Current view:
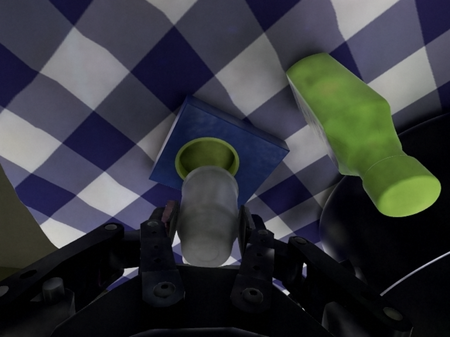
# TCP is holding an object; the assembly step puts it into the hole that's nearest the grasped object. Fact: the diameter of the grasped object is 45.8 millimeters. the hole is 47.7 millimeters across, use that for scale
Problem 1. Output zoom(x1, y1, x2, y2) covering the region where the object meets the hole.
zoom(90, 100, 290, 300)
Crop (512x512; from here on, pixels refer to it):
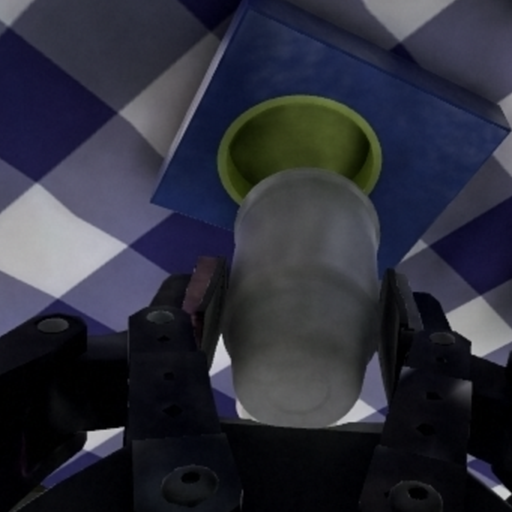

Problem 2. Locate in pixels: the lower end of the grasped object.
(307, 232)

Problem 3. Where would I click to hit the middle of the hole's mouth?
(300, 165)

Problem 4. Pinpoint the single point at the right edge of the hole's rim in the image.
(373, 162)

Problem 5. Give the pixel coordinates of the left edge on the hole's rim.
(226, 167)

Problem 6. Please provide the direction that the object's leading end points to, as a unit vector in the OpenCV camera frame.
[-0.02, -0.40, 0.91]

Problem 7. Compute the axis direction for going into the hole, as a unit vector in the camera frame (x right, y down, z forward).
[-0.07, -0.62, 0.78]

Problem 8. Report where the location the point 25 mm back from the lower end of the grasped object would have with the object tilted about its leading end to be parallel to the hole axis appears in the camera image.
(309, 292)

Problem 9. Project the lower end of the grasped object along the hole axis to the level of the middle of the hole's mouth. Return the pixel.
(306, 197)

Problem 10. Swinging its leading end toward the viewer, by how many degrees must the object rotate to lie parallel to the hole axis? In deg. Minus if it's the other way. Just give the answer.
15

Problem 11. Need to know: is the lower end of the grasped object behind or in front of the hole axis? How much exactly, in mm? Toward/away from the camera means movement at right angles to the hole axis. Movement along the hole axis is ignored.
13.7 mm behind

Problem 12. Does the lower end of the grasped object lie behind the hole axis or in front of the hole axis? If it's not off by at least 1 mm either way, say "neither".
Behind

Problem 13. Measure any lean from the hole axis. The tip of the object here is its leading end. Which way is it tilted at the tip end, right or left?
right

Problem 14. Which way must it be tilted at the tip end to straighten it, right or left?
left

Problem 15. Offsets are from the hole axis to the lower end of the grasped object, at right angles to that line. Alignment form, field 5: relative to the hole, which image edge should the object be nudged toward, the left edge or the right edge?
Left edge

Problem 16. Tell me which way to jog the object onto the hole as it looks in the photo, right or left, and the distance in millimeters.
Left, 1.5 millimeters
